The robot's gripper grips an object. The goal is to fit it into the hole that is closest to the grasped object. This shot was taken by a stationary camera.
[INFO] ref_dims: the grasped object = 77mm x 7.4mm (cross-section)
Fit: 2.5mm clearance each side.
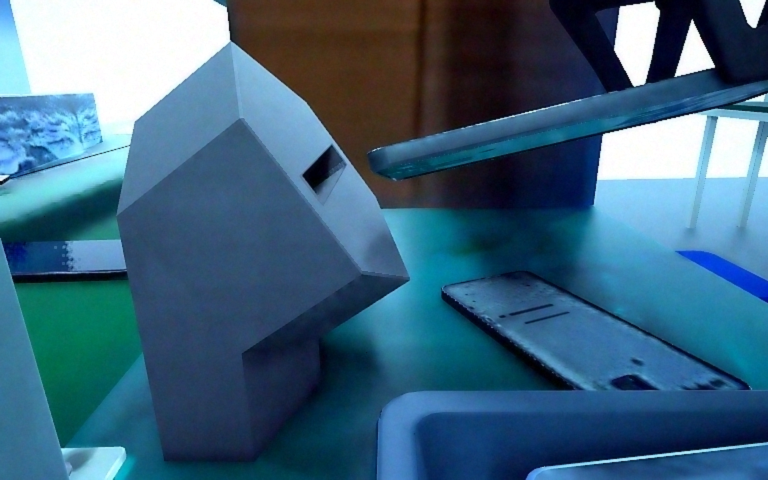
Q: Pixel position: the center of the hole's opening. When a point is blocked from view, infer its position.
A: (328, 168)

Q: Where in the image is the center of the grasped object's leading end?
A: (380, 169)

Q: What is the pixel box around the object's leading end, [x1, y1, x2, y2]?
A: [364, 154, 391, 181]

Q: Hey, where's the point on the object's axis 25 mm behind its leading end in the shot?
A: (438, 156)

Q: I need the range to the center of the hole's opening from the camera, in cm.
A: 21.2 cm

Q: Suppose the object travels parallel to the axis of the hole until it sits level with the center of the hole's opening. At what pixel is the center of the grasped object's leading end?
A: (345, 194)

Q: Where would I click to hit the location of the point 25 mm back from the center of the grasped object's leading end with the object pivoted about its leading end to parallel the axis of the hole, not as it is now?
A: (429, 135)

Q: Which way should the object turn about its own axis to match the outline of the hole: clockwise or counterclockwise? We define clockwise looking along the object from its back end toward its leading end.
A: counterclockwise

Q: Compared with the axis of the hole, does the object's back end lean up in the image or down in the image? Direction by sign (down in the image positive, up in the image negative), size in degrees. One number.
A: 22

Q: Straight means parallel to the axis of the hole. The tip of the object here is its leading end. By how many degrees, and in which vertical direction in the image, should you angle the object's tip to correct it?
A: 22° down

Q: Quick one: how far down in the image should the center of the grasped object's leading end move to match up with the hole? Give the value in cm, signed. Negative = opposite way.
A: -1.34

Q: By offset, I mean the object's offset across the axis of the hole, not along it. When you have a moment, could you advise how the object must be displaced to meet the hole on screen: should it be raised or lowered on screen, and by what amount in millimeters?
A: Raised, 13.4 mm

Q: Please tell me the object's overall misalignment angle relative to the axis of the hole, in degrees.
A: 22
